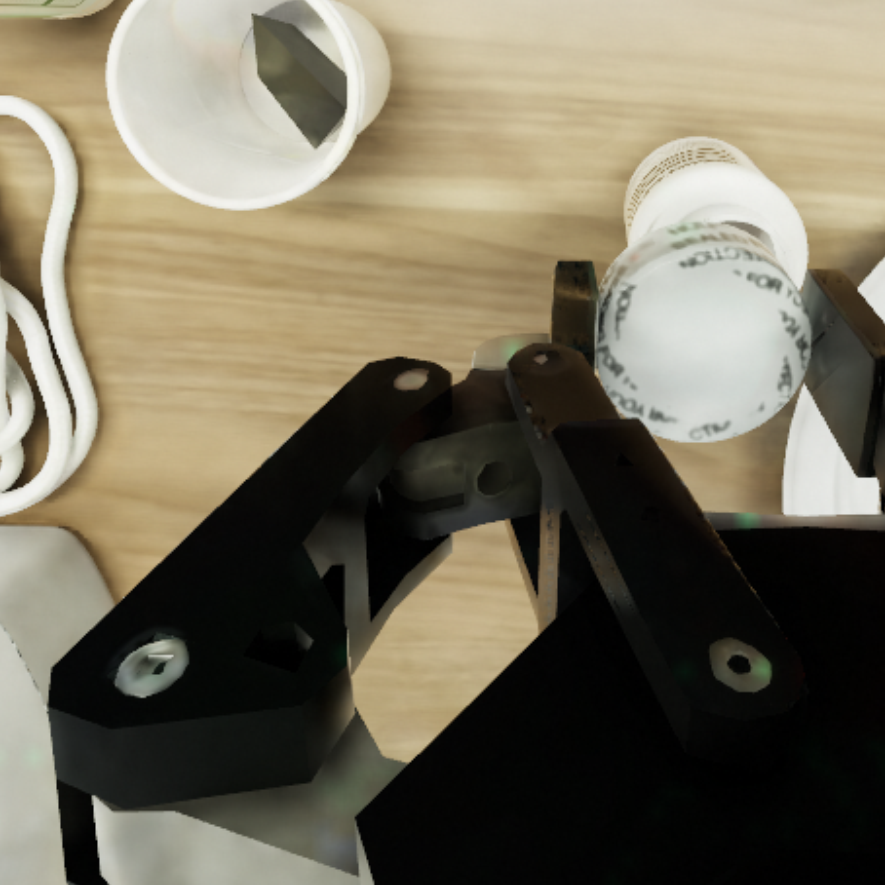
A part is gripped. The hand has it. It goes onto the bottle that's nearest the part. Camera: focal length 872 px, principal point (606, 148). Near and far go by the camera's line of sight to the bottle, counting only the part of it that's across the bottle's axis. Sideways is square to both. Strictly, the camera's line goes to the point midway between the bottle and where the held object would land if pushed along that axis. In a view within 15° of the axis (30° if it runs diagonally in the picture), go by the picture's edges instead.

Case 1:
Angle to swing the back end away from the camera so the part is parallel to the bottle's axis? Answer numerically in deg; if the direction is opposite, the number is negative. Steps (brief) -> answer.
If it were straight, the part would be seen about 20° from end-on
It's seen about 28° from end-on
Its back end leans 28 - 20 = 8° farther from the camera, so its leading end points closer to the camera
Final answer: -8

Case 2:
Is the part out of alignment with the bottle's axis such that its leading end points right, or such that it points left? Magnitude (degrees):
Left, 1 degree

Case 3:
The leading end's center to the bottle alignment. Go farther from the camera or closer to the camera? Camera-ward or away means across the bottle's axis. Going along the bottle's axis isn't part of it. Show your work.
Leading end at (692, 310), bottle at (729, 280)
Gap along the axis ≈ 30.9 mm
Pushed straight on, it lands at (679, 266)
Its miss has a component of 29.9 px closer to the camera
Scale that way ≈ 4.15 px/mm
Offset = 29.9 / 4.15 = 7.2 mm
Final answer: Farther

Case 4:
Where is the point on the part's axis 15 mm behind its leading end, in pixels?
(705, 346)

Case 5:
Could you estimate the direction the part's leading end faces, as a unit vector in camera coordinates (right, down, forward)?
[-0.07, -0.27, 0.96]

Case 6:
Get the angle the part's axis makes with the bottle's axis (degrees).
8 degrees
